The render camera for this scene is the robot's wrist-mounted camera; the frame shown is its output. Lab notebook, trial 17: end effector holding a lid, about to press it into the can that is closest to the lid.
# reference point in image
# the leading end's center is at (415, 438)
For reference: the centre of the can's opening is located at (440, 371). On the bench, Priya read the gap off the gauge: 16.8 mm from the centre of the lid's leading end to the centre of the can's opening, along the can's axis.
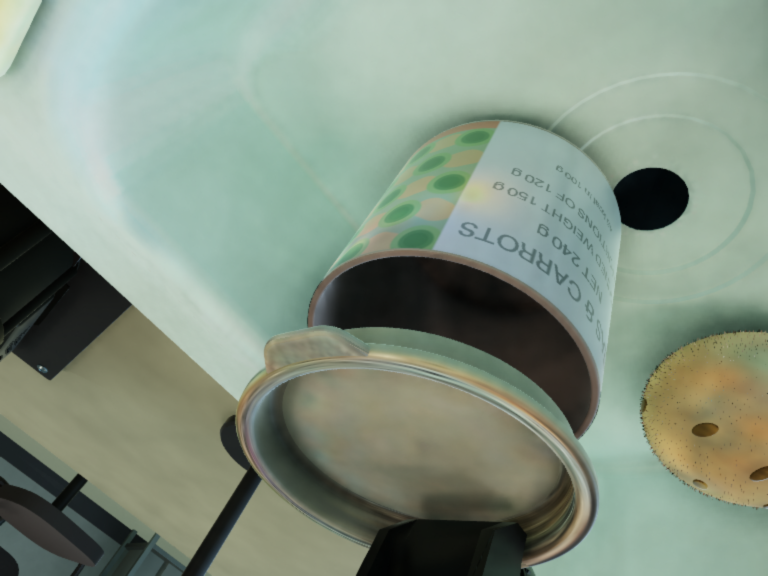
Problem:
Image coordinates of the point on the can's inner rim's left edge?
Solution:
(313, 318)
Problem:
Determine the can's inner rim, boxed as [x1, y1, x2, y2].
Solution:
[314, 256, 590, 460]
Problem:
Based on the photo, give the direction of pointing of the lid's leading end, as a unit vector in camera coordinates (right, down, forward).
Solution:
[0.26, -0.64, 0.72]
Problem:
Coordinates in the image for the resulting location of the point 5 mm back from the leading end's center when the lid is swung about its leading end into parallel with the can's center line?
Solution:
(406, 460)
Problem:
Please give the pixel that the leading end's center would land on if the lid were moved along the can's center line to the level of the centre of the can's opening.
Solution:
(441, 373)
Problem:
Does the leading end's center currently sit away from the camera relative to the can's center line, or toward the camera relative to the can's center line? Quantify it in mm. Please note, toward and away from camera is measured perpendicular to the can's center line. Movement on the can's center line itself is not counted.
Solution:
Away, 0.4 mm
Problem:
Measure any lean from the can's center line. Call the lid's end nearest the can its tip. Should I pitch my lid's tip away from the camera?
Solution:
No.
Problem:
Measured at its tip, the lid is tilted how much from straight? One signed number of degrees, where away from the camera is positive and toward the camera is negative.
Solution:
+1.8°
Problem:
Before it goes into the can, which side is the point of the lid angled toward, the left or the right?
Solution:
It's angled toward the left.
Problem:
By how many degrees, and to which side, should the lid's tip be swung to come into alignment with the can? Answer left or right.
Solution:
5.9 degrees, right
